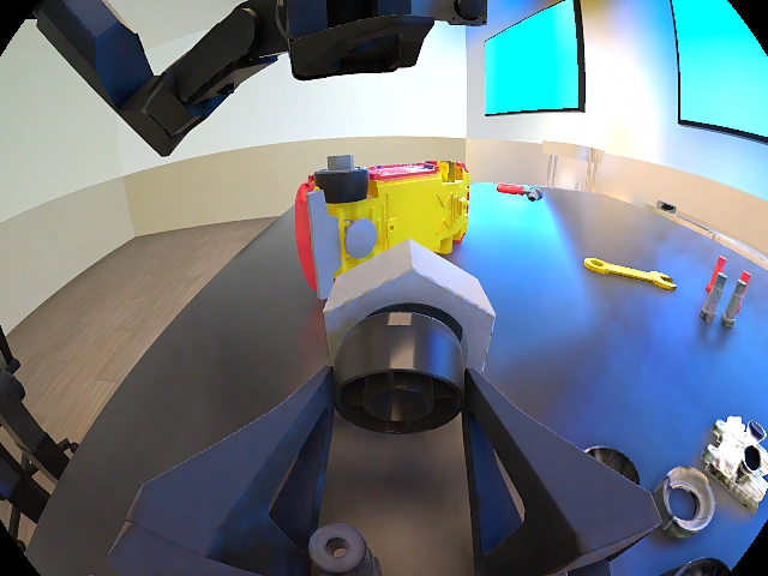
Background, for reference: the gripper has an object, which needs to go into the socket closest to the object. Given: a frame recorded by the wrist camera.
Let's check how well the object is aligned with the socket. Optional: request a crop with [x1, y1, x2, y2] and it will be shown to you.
[250, 220, 530, 500]
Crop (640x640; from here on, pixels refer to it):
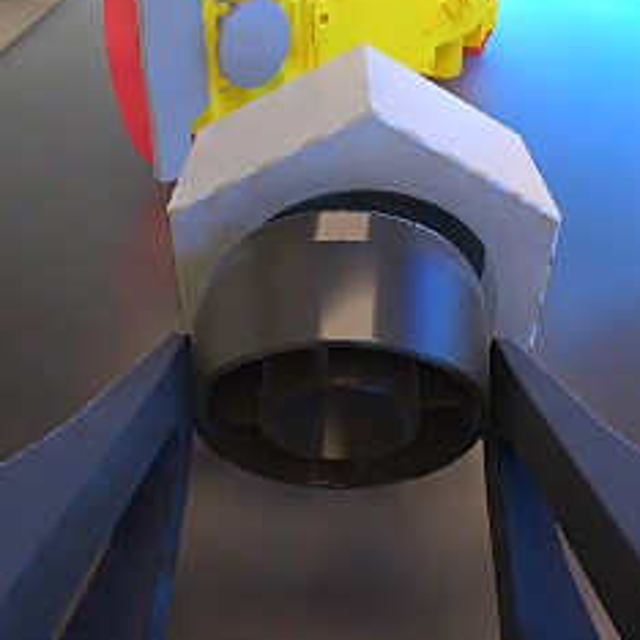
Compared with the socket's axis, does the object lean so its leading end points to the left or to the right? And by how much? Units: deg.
1° right
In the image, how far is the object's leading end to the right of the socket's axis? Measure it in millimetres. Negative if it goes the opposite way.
-3.5
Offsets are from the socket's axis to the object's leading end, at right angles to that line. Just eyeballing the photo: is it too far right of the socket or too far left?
It's too far left.
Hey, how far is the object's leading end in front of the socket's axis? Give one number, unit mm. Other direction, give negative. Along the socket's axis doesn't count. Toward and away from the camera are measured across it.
4.3
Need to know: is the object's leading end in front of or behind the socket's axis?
In front
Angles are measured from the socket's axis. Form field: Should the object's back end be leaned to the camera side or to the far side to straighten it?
The back end should be leaned 11° to the camera side.
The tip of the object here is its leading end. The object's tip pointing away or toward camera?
toward
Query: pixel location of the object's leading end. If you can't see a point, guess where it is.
(341, 309)
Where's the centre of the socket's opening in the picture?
(361, 309)
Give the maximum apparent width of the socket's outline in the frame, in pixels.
275
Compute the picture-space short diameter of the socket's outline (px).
211
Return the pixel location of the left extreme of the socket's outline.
(224, 311)
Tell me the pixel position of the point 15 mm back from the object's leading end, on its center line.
(340, 384)
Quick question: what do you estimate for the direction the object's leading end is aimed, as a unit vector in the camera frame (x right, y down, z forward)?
[0.04, -0.62, 0.78]
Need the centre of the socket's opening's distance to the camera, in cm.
12.5 cm
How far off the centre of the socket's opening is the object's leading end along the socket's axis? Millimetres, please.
5.1 mm
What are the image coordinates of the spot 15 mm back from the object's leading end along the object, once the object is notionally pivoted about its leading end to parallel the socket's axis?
(341, 372)
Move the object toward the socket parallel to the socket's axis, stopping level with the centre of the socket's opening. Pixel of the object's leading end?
(341, 290)
